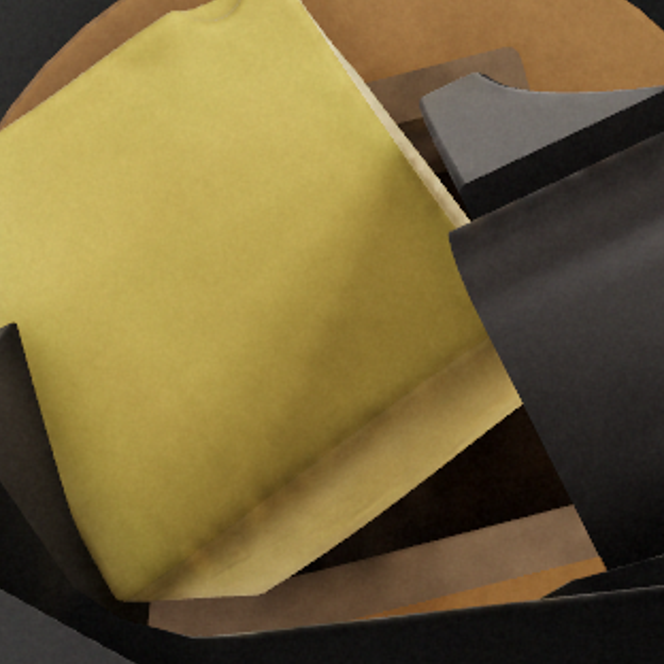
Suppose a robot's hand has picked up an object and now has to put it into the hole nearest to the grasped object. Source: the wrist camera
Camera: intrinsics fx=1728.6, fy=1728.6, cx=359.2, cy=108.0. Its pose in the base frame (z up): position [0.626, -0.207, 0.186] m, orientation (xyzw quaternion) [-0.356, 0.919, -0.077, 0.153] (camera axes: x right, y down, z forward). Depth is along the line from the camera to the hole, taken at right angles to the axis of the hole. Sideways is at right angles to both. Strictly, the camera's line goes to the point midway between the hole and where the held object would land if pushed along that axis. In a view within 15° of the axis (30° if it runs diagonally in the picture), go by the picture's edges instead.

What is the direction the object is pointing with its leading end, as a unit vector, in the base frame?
[0.01, 0.00, -1.00]
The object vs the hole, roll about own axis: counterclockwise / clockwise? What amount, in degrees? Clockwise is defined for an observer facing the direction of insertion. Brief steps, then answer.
Across its leading end, its midline runs from (157, 437) to (463, 211)
Matched to the hole, that would run from (132, 371) to (493, 276)
So it's rolled about 22° counterclockwise
So: 22° counterclockwise
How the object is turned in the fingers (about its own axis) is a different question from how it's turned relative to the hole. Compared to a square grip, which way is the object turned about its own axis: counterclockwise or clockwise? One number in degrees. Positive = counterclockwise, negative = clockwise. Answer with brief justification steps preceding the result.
Across its leading end, its midline runs from (157, 437) to (463, 211)
Square in the fingers, that would run from (141, 403) to (482, 244)
So it's rolled about 12° counterclockwise
So: 12
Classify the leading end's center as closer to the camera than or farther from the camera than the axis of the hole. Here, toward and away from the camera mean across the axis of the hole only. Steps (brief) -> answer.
Leading end at (309, 324), hole at (335, 343)
Gap along the axis ≈ 0.6 mm
Pushed straight in, it lands at (311, 325)
Its miss has a component of 29.6 px farther from the camera
Scale that way ≈ 10.8 px/mm
Offset = 29.6 / 10.8 = 2.7 mm
So: farther
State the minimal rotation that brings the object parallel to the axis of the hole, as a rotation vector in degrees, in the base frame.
[0, 0, 0]
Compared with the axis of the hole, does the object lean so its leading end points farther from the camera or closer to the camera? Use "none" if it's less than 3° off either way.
none
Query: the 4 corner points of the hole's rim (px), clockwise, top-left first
(108, 198), (483, 93), (587, 506), (181, 603)
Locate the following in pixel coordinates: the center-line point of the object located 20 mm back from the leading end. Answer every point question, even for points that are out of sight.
(246, 291)
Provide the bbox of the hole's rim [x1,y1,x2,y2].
[108, 93, 587, 603]
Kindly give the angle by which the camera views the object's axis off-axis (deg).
16
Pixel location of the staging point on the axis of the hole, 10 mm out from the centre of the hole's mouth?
(306, 329)
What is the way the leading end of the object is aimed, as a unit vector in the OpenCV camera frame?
[0.22, 0.25, 0.94]
